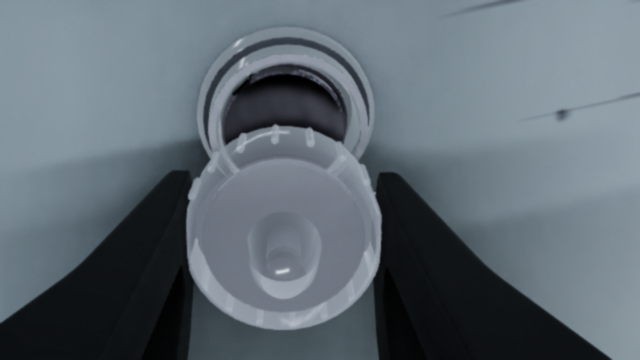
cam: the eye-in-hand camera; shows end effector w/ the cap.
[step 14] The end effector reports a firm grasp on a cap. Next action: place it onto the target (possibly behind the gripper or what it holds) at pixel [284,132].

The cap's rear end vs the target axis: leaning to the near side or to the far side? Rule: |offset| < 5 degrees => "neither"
Near side

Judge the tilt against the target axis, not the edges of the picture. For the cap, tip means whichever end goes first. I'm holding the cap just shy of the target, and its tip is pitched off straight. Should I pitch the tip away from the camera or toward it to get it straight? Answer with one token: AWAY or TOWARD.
TOWARD

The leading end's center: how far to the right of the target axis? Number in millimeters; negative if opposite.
-1.8

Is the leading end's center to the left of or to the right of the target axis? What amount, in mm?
Left, 1.8 mm

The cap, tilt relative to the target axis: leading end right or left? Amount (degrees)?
Right, 2 degrees

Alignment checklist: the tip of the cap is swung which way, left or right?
right

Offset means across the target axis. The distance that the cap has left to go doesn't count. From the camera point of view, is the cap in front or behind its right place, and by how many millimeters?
Behind, 12.9 mm

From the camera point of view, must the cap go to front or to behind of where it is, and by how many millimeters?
To front, 12.9 mm
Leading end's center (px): [284, 215]
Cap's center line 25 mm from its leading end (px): [283, 283]
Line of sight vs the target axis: 23 degrees
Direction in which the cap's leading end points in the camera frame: [-0.05, -0.30, 0.95]
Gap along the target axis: 3.7 mm
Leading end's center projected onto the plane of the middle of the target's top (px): [282, 204]
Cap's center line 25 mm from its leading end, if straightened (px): [294, 308]
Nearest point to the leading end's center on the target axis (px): [286, 142]
